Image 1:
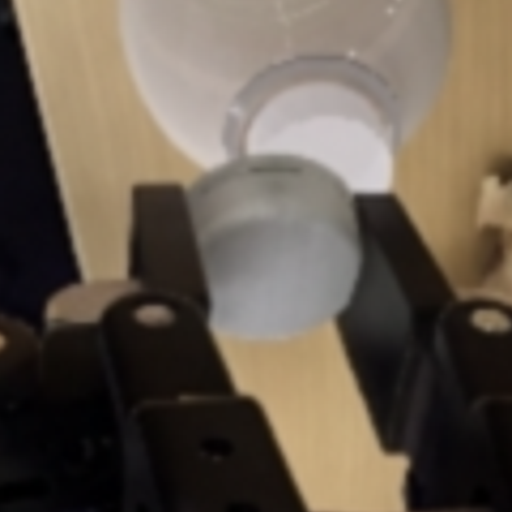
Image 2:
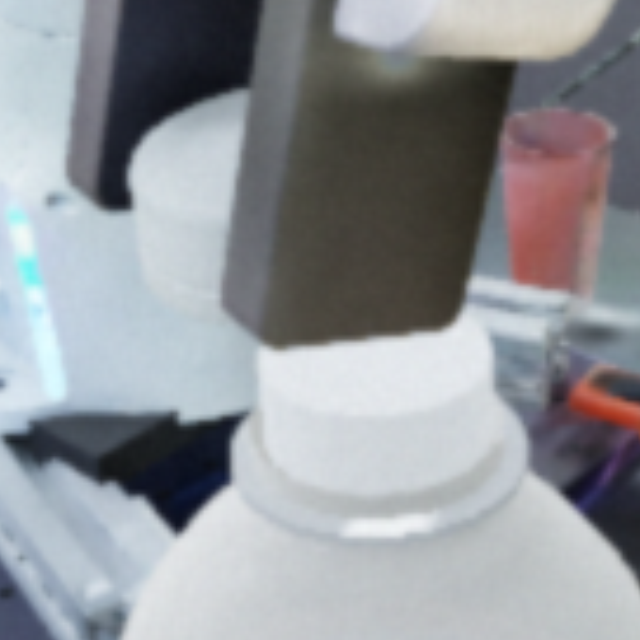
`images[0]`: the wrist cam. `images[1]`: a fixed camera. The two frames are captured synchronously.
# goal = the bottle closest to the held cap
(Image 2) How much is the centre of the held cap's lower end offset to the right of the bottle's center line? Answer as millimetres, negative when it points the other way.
-7.5

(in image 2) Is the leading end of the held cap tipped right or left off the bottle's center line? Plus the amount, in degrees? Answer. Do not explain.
Right, 4°

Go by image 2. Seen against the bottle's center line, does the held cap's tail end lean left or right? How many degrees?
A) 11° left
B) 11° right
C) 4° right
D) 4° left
D

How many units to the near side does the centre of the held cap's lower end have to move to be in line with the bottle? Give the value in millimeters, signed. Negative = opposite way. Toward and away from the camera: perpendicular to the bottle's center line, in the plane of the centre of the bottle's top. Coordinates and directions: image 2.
6.4

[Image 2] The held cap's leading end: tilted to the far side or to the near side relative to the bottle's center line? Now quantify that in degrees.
Far side, 4°

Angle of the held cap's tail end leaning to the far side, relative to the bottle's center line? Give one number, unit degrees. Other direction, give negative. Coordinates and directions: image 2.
-4

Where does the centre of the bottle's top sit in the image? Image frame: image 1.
[322, 177]

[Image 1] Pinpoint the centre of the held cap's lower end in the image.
[263, 224]

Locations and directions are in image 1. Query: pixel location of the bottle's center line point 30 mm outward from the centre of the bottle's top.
[349, 312]

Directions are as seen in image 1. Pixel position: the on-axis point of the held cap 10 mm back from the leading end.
[270, 274]

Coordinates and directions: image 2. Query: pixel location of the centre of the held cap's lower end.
[288, 247]

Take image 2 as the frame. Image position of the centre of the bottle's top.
[373, 351]

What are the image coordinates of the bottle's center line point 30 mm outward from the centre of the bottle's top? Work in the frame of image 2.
[360, 50]

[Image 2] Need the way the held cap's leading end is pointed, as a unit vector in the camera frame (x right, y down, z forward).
[0.13, 0.83, 0.54]

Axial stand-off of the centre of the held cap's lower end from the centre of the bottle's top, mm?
8.3 mm

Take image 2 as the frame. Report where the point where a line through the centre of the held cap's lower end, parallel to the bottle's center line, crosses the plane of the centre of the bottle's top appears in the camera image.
[293, 322]

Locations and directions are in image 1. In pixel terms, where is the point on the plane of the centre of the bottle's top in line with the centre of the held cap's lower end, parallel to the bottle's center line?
[259, 190]
